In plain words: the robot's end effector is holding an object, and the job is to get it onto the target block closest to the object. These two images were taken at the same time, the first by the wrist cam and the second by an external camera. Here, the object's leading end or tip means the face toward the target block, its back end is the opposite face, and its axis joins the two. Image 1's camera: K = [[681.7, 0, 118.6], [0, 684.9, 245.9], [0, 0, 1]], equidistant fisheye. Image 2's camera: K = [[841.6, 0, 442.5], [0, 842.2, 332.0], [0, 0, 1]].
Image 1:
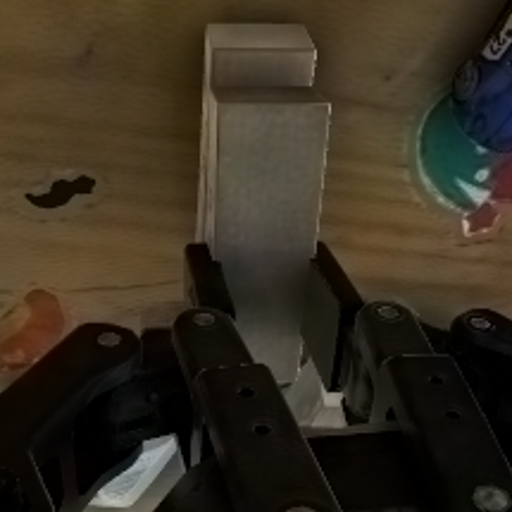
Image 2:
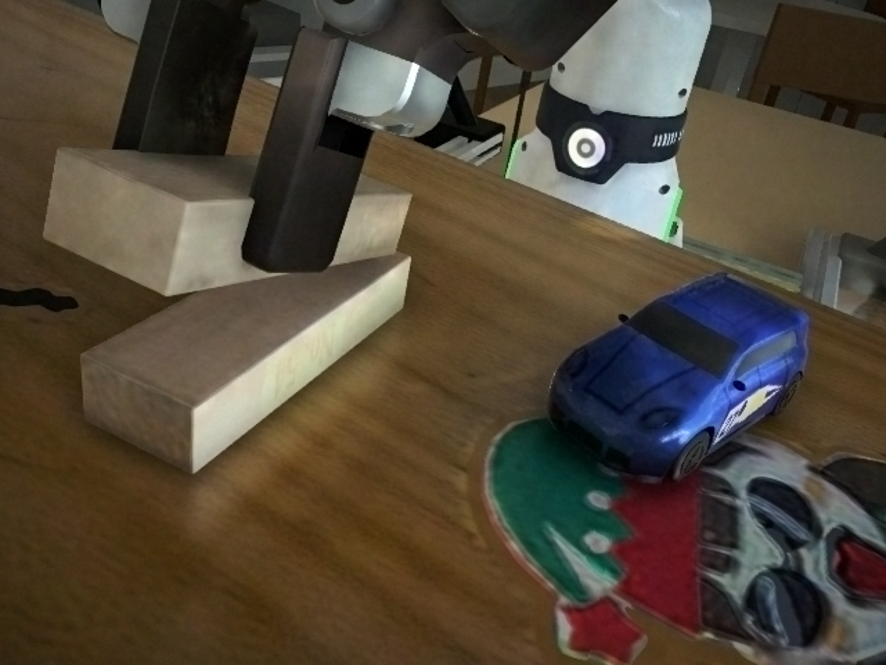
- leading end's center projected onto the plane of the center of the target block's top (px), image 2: (248, 307)
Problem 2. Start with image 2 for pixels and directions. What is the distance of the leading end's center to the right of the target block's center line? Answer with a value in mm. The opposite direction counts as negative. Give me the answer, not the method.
-4.3
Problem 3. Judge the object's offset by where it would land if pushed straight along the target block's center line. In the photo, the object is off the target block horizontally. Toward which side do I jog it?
The right side
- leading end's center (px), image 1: (253, 231)
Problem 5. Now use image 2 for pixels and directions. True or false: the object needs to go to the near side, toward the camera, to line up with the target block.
False
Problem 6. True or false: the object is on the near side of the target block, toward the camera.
True
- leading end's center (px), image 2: (252, 248)
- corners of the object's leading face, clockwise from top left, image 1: (208, 85), (313, 85), (286, 349), (200, 353)
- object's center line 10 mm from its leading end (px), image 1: (261, 250)
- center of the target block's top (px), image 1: (252, 179)
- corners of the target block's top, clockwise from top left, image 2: (75, 353), (323, 221), (414, 255), (194, 410)
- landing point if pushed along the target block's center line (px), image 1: (247, 198)
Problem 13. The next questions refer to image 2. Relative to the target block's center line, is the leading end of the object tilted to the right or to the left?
left
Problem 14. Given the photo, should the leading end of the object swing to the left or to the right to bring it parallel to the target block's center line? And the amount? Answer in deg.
right, 10 deg
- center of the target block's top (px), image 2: (271, 296)
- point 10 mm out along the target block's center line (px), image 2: (274, 252)
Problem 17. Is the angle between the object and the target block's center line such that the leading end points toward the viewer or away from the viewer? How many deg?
toward, 12 deg
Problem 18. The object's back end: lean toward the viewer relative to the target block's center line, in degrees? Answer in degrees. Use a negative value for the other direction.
-12
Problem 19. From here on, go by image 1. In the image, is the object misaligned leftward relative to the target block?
Yes
